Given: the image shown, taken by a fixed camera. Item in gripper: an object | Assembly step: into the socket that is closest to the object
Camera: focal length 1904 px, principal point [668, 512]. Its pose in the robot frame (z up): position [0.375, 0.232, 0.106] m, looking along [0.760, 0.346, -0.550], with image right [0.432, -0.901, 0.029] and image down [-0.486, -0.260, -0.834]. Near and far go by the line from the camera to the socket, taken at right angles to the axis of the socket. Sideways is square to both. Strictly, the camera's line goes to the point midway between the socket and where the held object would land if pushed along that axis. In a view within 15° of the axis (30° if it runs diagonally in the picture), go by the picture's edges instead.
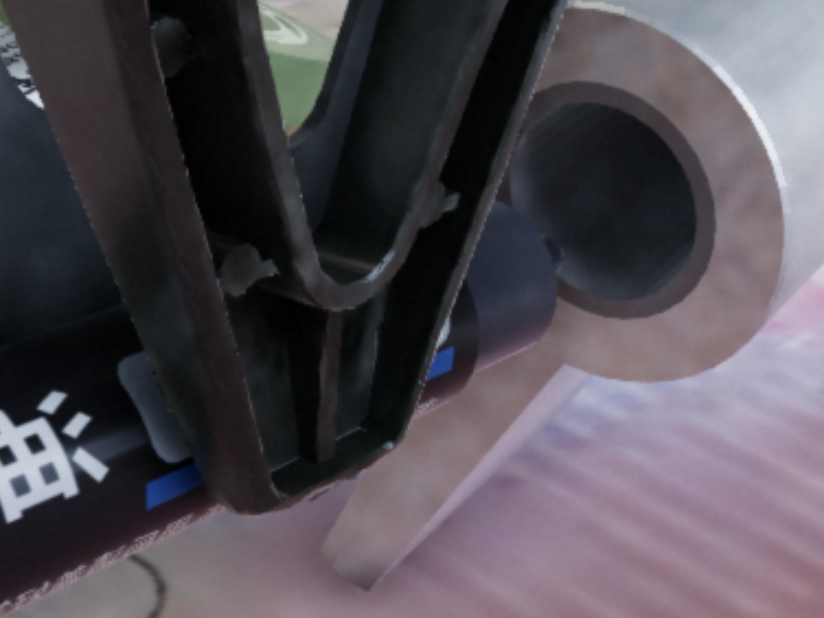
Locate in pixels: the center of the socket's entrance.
[601, 204]

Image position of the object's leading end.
[554, 251]

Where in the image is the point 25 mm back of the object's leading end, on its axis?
[334, 342]

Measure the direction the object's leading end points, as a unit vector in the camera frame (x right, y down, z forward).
[0.54, -0.35, 0.76]

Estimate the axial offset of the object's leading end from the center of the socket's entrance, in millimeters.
2.6

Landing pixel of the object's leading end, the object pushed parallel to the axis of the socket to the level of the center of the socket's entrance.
[570, 238]

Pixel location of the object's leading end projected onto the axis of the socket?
[585, 216]

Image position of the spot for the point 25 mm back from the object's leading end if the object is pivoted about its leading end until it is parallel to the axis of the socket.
[376, 393]

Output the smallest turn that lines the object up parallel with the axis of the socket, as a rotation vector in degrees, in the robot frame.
[0, -6, 8]

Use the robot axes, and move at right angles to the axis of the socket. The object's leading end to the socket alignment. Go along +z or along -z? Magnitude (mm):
3.5 mm +z

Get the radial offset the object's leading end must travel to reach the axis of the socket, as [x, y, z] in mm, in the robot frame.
[0.0, -2.7, 3.5]

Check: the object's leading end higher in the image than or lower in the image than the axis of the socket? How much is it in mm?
0.6 mm lower

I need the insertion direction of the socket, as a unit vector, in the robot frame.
[1.00, 0.00, 0.00]

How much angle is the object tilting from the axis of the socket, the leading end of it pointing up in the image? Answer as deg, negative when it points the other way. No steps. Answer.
-10

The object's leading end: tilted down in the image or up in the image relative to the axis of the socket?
Down

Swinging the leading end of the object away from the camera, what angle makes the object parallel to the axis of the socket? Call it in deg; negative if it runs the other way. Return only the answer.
1

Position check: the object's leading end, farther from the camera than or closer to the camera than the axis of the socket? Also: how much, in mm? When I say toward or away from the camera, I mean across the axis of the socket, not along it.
4.4 mm farther

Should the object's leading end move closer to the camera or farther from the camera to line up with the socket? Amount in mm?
4.4 mm closer
